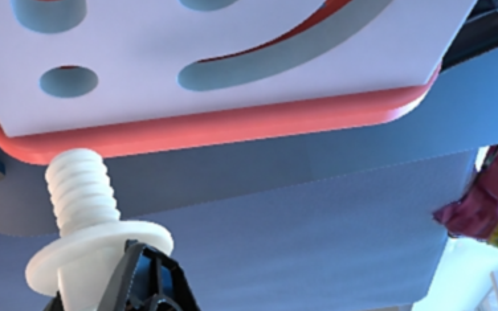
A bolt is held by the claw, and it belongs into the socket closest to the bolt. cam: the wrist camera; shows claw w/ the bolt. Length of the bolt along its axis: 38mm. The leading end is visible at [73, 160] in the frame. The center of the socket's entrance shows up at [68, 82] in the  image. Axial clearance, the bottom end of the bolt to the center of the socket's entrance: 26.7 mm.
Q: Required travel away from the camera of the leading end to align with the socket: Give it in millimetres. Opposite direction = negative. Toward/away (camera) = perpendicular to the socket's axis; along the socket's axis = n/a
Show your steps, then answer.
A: Leading end at [73, 160], socket at [68, 82]
Gap along the axis ≈ 26.7 mm
Pushed straight in, it lands at [65, 63]
Its miss has a component of 19.4 px closer to the camera
Scale that way ≈ 2.18 px/mm
Offset = 19.4 / 2.18 = 8.9 mm
Answer: 8.9
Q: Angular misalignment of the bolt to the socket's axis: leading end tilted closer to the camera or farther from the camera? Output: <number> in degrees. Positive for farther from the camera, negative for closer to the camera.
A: 5
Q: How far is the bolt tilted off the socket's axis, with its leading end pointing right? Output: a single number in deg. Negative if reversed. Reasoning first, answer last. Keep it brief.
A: Leading end at [73, 160]
30 mm back along its center line: [104, 276]
If it were straight, that would be at [82, 284]
The difference has a component of 22.5 px right
At about 4.59 px/mm, that's 22.5 / 4.59 = 4.9 mm
Its tail end leans asin(4.9 / 30) = 9° that way, so its leading end points left
Answer: -9
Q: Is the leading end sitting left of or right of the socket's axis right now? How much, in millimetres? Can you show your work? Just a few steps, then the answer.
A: Leading end at [73, 160], socket at [68, 82]
Gap along the axis ≈ 26.7 mm
Pushed straight in, it lands at [65, 63]
Its miss has a component of 1.9 px left
Scale that way ≈ 3.94 px/mm
Offset = 1.9 / 3.94 = 0.5 mm
Answer: 0.5 mm left
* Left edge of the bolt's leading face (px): [46, 166]
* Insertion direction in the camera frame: [-0.09, -0.94, 0.34]
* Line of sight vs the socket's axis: 58 deg
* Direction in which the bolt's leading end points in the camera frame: [-0.25, -0.88, 0.41]
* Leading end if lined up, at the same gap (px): [76, 176]
